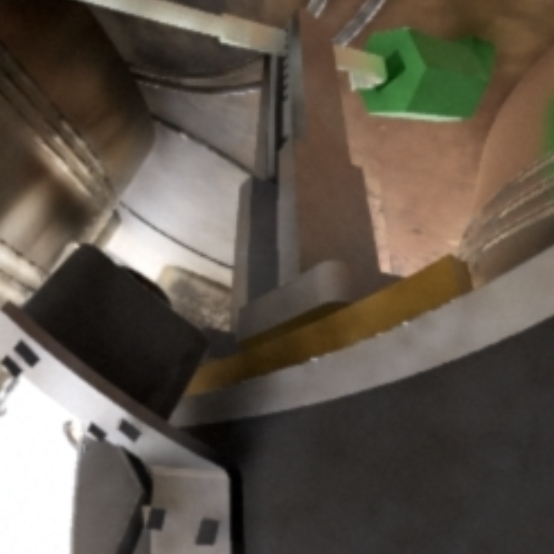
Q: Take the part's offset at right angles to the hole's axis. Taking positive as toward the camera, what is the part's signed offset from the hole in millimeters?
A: -3 mm
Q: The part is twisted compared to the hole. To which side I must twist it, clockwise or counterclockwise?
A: Counterclockwise
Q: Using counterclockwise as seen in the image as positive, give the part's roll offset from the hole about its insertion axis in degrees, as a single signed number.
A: -12
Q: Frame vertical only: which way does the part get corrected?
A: Toward the top
